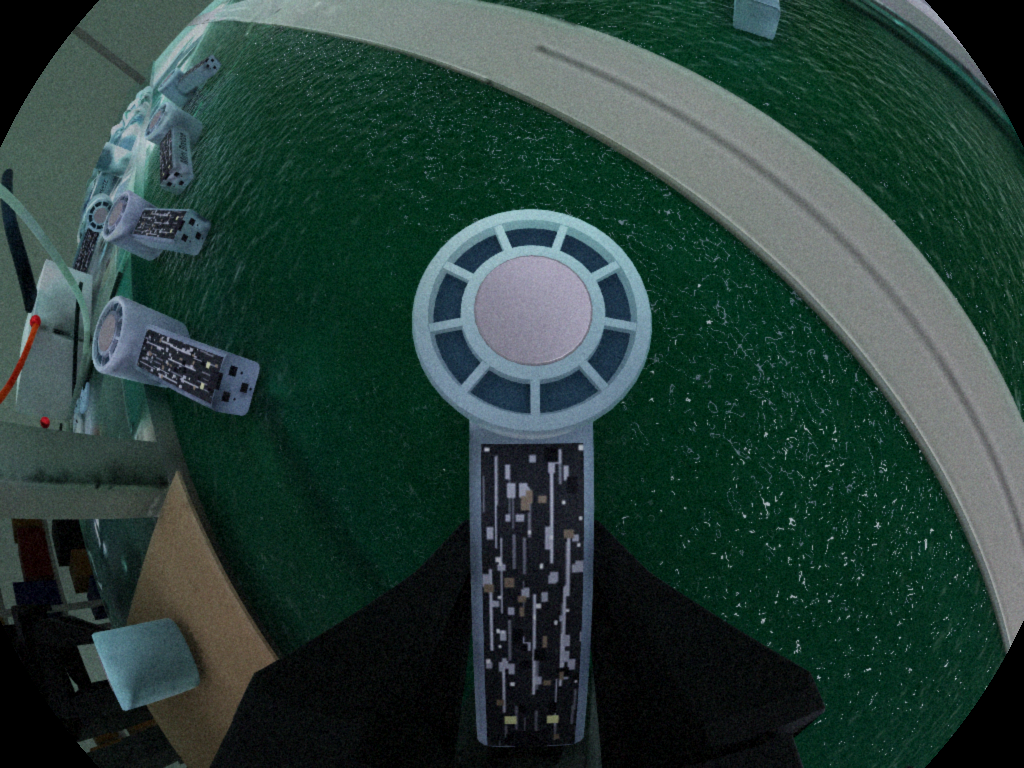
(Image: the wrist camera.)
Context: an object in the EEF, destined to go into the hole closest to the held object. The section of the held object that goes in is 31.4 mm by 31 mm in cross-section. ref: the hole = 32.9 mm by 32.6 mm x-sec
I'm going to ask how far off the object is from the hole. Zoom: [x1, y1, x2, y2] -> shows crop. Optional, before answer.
[260, 268, 760, 768]
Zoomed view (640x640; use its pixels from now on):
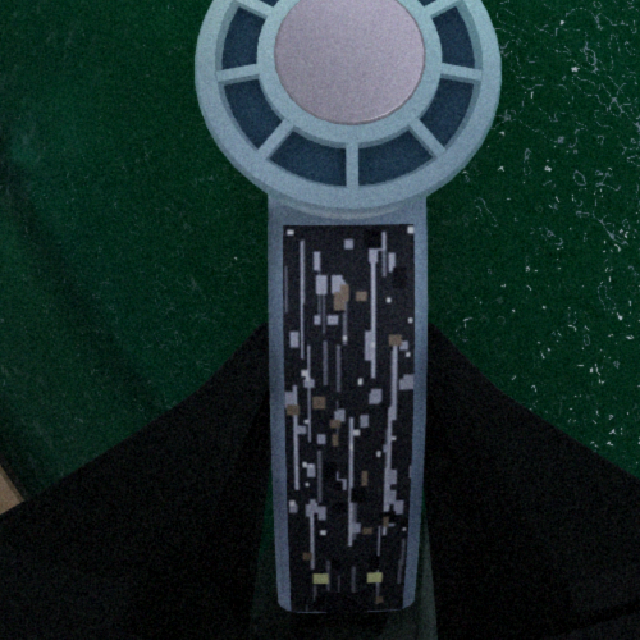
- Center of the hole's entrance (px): x=325, y=603
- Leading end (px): x=345, y=576
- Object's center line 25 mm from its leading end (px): x=346, y=498
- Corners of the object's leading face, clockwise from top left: x=286, y=543, x=400, y=541, x=417, y=610, x=275, y=613
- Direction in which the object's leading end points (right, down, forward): [0.01, 0.98, -0.18]
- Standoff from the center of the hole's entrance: 7 mm
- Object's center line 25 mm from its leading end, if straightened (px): x=322, y=498
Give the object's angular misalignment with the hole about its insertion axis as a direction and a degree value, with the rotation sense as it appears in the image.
anticlockwise 11 deg
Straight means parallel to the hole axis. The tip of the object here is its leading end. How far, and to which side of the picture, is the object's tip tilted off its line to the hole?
12° to the left
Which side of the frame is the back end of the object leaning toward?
Right
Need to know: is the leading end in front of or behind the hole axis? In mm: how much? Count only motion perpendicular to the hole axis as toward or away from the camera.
1 mm behind
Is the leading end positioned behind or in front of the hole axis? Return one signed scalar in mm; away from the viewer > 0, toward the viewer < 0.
1
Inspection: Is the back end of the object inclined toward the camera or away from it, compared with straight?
The back end is inclined 4° toward the camera.
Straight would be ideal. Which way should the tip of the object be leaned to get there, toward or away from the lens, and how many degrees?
Toward the lens, 4°
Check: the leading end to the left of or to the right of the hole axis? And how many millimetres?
7 mm right
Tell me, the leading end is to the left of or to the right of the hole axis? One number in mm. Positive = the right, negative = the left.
7
